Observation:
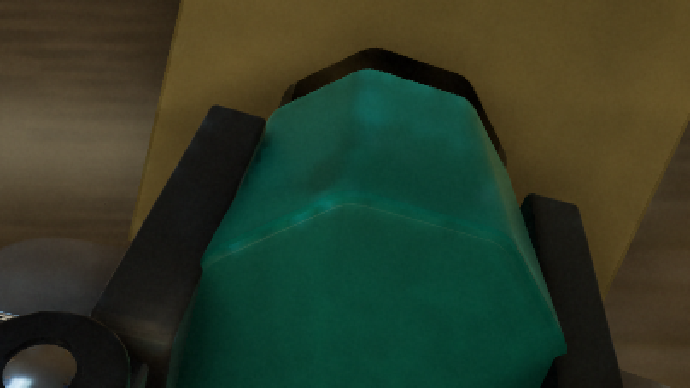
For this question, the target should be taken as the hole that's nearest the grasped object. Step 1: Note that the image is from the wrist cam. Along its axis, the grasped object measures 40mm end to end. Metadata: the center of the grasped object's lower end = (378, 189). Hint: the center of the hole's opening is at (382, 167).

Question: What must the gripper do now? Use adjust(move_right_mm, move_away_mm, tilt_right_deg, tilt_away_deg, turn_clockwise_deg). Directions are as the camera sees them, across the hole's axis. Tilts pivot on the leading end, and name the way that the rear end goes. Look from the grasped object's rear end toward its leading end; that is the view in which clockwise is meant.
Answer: adjust(-0.2, -0.5, -4, -5, 0)
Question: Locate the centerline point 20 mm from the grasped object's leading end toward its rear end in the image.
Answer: (373, 261)
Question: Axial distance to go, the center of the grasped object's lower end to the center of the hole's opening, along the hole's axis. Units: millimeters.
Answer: 9.0 mm
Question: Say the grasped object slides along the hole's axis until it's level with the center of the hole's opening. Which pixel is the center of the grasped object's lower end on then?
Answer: (383, 170)
